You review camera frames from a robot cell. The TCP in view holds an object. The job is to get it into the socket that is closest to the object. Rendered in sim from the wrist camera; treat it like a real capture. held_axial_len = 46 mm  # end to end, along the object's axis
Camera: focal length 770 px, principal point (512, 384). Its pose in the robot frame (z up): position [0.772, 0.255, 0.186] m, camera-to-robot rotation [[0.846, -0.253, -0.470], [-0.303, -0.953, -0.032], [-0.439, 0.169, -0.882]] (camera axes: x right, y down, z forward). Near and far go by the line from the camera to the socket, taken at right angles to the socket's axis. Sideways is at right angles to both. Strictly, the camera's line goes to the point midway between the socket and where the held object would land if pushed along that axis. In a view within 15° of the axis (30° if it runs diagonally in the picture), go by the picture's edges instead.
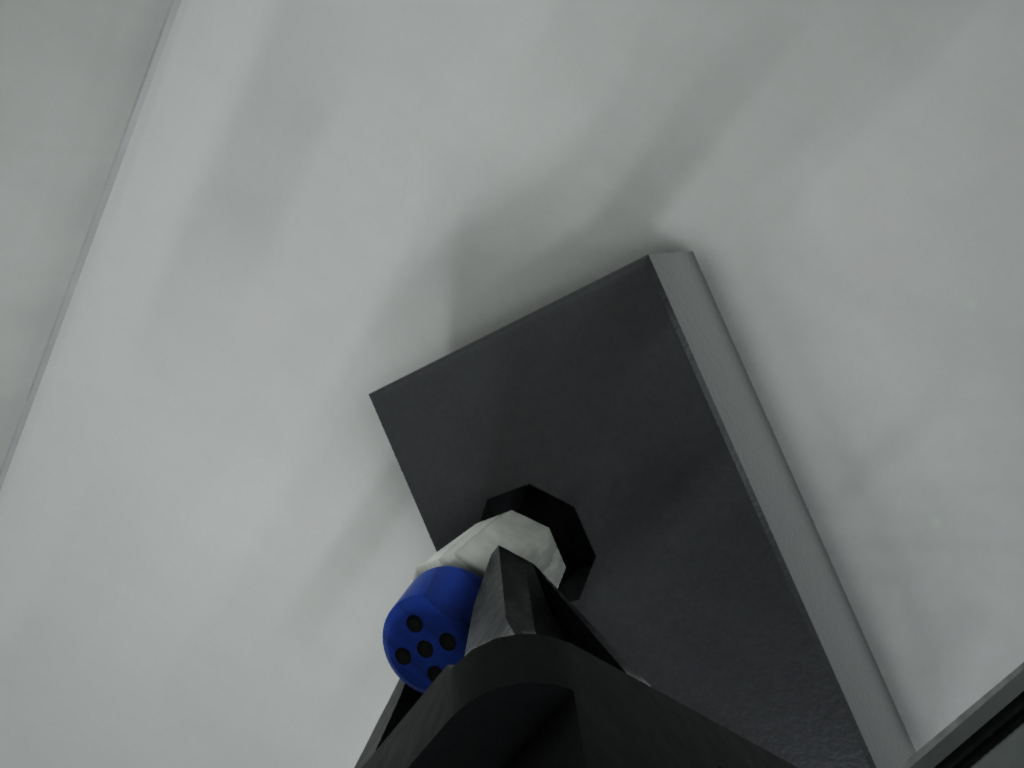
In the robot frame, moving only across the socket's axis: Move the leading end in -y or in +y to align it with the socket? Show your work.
Move down in the image ≈ 0.3 mm, along [0.43, -0.90, 0.00]
Move away from the camera ≈ -2.8 mm, along [-0.90, -0.43, 0.00]
y: 0.3 × -0.9 + -2.8 × -0.43 = 0.9 mm
Answer: +y
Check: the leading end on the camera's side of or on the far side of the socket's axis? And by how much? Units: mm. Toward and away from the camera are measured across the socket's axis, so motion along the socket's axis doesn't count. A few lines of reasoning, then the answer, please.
Leading end at (515, 560), socket at (532, 548)
Gap along the axis ≈ 4.0 mm
Pushed straight in, it lands at (523, 554)
Its miss has a component of 10.4 px away from the camera
Scale that way ≈ 3.74 px/mm
Offset = 10.4 / 3.74 = 2.8 mm
Answer: 2.8 mm to the far side
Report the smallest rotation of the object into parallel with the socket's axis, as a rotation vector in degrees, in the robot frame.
[2, -8, 0]
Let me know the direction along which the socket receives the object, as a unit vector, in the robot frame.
[0.00, 0.00, -1.00]
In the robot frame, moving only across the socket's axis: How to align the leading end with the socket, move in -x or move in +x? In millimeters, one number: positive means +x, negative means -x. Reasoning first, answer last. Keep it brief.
Move down in the image ≈ 0.3 mm, along [0.43, -0.90, 0.00]
Move away from the camera ≈ -2.8 mm, along [-0.90, -0.43, 0.00]
x: 0.3 × 0.43 + -2.8 × -0.9 = 2.6 mm
Answer: +2.6
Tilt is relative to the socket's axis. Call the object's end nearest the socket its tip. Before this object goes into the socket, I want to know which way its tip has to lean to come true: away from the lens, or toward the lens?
Toward the lens
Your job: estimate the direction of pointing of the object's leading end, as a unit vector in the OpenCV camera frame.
[0.33, -0.10, 0.94]
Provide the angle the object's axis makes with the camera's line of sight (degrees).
27
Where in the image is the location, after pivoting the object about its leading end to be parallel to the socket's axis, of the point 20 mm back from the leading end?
(472, 598)
